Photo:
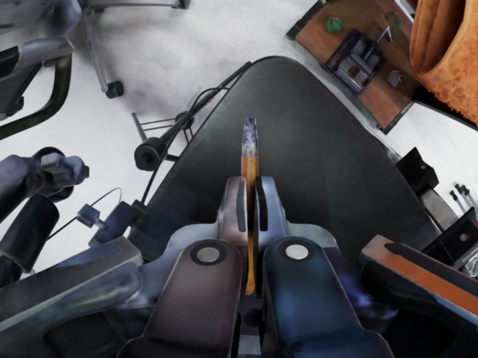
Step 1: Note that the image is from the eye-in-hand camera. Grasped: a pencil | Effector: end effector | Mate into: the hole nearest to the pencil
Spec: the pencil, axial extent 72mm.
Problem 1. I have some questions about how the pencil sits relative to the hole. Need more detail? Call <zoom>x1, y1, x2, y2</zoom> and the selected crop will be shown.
<zoom>180, 220, 310, 350</zoom>
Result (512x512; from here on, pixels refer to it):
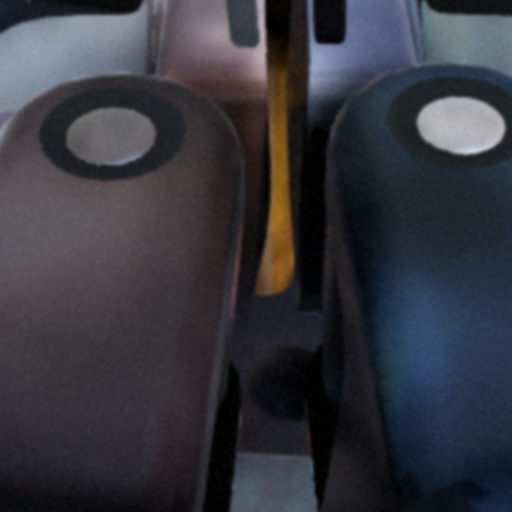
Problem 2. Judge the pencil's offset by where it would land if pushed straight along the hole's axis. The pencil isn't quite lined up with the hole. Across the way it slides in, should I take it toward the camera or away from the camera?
toward
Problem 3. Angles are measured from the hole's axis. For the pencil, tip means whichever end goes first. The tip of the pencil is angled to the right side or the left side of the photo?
It is angled to the right side.
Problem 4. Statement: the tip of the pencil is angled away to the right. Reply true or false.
true
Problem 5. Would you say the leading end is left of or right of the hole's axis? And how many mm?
6 mm left
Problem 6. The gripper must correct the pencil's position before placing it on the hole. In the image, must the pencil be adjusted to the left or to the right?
To the right
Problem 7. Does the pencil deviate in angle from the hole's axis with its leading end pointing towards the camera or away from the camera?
towards
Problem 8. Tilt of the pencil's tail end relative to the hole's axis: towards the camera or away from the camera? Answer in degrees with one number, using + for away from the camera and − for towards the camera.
12
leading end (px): x=265, y=282
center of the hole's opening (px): x=289, y=382
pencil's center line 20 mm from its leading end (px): x=268, y=138
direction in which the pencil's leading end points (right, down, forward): [0.00, 0.97, 0.26]
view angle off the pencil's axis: 48°
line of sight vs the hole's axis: 29°
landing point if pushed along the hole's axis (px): x=253, y=323
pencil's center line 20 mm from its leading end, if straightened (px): x=294, y=170
